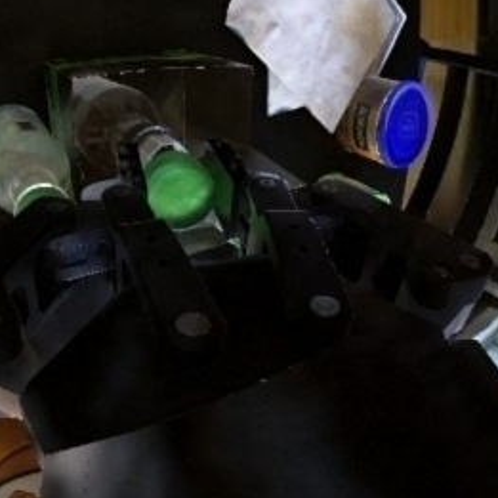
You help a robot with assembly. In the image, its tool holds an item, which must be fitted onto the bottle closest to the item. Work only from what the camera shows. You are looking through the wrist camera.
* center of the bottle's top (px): (168, 163)
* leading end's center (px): (172, 183)
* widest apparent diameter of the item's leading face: 68 px
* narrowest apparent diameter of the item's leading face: 63 px
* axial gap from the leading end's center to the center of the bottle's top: 0.0266 m
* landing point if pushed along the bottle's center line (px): (146, 162)
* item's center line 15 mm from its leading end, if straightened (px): (190, 197)
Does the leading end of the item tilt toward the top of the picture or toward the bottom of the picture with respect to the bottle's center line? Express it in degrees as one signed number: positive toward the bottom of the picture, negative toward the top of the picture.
+2
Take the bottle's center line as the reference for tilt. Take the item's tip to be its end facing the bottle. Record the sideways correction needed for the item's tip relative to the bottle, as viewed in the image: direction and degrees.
Left, 15°
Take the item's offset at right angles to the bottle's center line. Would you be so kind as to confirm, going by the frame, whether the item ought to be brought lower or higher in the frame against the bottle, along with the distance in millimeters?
Lower, 1.3 mm
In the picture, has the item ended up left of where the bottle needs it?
Yes
